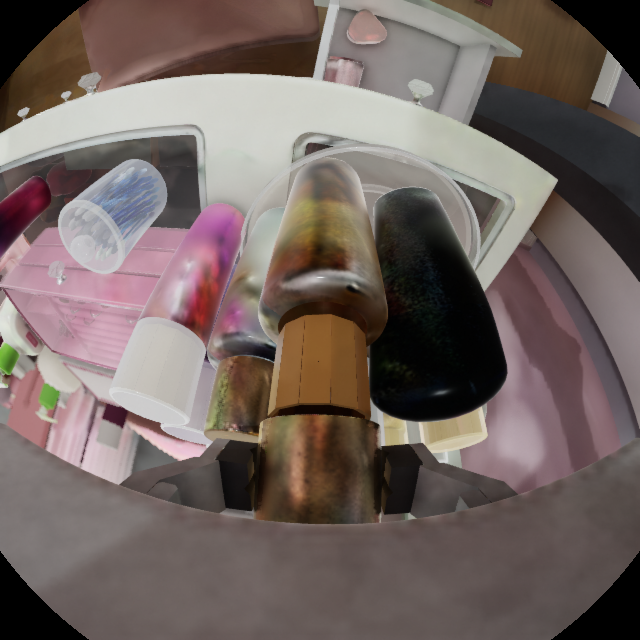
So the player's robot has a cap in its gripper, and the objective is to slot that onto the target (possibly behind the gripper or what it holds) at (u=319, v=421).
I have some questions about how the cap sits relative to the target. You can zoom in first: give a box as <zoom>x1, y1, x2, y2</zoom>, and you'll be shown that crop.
<zoom>230, 400, 400, 570</zoom>
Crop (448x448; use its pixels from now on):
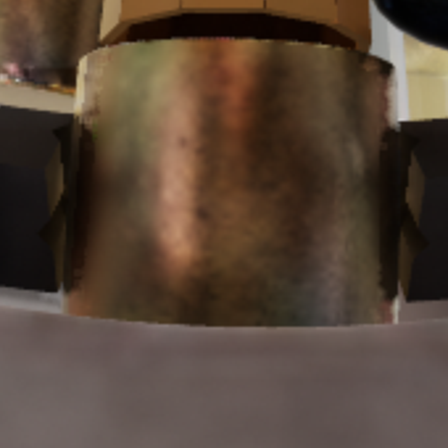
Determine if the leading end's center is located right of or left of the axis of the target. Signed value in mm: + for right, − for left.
0.2
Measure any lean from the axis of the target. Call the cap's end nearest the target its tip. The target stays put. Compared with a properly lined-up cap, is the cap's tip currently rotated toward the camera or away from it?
The tip is rotated 5° toward the camera.
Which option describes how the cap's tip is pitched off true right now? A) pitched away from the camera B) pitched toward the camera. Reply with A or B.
B
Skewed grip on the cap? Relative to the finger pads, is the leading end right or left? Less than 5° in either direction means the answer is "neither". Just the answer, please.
neither
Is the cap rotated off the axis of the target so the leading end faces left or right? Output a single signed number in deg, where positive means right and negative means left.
0
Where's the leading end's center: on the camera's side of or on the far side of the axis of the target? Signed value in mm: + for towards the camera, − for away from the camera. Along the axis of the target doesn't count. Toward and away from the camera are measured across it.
-1.5
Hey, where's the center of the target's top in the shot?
(236, 57)
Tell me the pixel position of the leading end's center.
(238, 76)
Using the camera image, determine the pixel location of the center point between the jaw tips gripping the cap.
(235, 164)
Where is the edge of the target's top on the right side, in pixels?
(372, 56)
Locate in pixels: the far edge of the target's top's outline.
(236, 91)
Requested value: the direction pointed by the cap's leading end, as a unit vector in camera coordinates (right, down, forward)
[0.03, -0.82, 0.57]
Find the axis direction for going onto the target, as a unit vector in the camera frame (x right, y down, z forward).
[0.02, -0.78, 0.63]
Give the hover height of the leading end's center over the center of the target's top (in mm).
2.1 mm
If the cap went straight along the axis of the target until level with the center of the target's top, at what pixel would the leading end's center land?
(238, 60)
